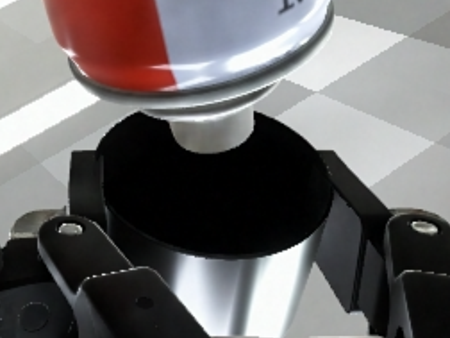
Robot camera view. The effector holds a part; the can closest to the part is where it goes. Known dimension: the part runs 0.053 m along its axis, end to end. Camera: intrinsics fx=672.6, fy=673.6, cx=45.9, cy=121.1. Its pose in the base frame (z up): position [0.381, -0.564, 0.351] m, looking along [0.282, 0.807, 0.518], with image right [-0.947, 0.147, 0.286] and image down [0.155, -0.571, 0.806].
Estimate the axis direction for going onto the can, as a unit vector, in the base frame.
[0.00, 0.00, -1.00]
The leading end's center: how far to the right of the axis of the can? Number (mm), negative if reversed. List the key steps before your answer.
Leading end at x=209, y=168, can at x=214, y=131
Gap along the axis ≈ 11.4 mm
Pushed straight on, it lands at x=200, y=127
Its miss has a component of 12.2 px to the left
Scale that way ≈ 4.79 px/mm
Offset = 12.2 / 4.79 = 2.5 mm
Answer: -2.5
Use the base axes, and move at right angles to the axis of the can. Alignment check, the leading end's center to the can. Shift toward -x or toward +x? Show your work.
Move to the right ≈ 2.5 mm, along [-1.00, 0.07, 0.00]
Move away from the viewer ≈ -2.2 mm, along [0.07, 1.00, 0.00]
x: 2.5 × -1.0 + -2.2 × 0.07 = -2.7 mm
Answer: -x
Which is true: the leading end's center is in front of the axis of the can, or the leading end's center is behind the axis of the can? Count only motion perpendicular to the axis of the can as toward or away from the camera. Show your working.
Leading end at x=209, y=168, can at x=214, y=131
Gap along the axis ≈ 11.4 mm
Pushed straight on, it lands at x=200, y=127
Its miss has a component of 6.0 px away from the viewer
Scale that way ≈ 2.71 px/mm
Offset = 6.0 / 2.71 = 2.2 mm
Answer: behind
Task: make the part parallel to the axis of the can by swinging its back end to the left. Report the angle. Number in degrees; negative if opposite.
-15
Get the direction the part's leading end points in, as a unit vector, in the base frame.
[-0.26, -0.04, -0.96]
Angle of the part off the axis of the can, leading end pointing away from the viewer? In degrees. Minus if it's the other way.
-3
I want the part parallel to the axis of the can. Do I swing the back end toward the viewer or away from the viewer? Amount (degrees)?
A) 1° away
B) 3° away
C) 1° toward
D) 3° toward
D
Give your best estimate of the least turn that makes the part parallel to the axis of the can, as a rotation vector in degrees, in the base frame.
[2, -15, 0]
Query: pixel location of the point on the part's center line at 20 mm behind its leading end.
x=200, y=230
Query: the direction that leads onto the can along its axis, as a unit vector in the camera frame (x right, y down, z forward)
[-0.29, -0.81, -0.52]
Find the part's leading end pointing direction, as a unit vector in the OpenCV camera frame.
[-0.03, -0.80, -0.60]
